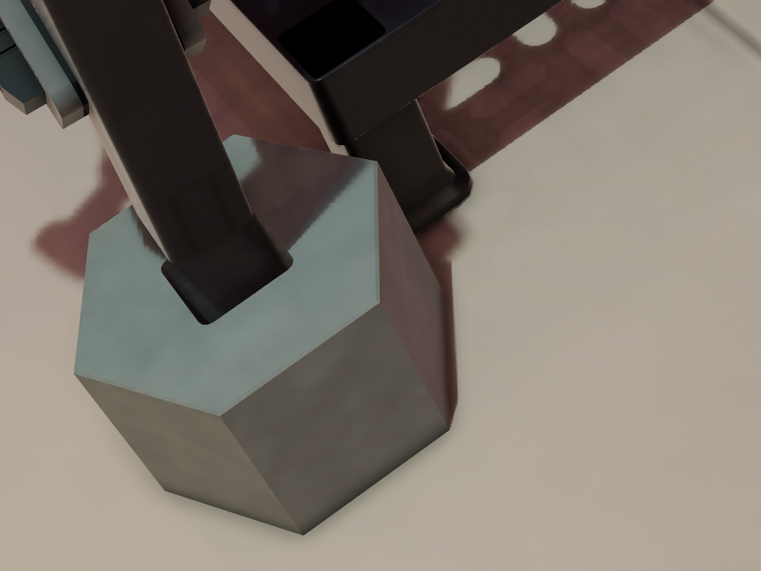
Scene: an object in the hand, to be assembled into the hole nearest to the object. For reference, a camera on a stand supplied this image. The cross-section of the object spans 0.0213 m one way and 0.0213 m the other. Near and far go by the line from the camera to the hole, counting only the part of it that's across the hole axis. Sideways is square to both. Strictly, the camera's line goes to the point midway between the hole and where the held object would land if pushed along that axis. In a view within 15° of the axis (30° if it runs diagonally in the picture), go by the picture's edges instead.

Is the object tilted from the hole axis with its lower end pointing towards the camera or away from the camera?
Away
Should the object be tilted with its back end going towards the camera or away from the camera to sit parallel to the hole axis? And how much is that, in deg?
4 degrees away
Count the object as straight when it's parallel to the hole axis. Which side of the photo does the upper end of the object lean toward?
The right.
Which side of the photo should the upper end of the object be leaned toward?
The left.
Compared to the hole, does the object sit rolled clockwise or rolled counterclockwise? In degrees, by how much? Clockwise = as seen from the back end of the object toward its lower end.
1 degree clockwise
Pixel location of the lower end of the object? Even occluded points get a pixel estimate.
[194, 214]
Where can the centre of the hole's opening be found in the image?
[226, 264]
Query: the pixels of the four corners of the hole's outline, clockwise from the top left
[157, 266], [247, 203], [297, 263], [203, 329]
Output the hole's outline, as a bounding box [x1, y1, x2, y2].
[157, 203, 297, 329]
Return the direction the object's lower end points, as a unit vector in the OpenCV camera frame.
[0.22, 0.61, 0.76]
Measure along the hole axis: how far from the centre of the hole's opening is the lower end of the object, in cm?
1.83 cm
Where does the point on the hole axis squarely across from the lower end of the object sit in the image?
[194, 214]
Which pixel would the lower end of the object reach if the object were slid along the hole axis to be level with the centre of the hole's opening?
[226, 264]
